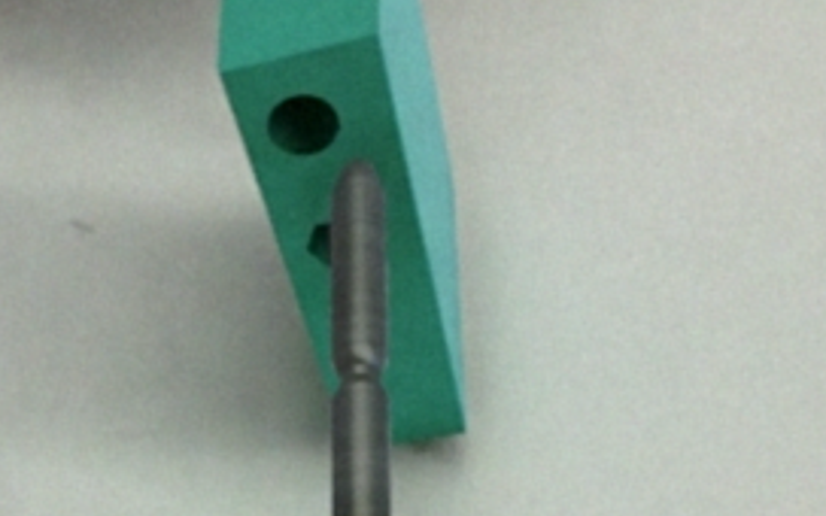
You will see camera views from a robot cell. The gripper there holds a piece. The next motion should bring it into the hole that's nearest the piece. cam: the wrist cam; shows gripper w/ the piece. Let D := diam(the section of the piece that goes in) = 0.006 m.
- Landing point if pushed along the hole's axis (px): (357, 122)
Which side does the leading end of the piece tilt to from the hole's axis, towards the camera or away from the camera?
Towards
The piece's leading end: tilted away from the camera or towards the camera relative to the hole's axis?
Towards
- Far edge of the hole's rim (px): (303, 155)
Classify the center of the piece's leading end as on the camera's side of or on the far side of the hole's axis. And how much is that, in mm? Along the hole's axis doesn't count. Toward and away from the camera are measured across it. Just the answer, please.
0.2 mm to the camera's side
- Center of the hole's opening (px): (302, 125)
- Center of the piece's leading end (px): (357, 168)
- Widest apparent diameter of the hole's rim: 73 px
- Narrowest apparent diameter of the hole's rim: 60 px
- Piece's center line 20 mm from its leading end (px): (359, 323)
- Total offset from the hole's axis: 6.1 mm
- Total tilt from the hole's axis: 7°
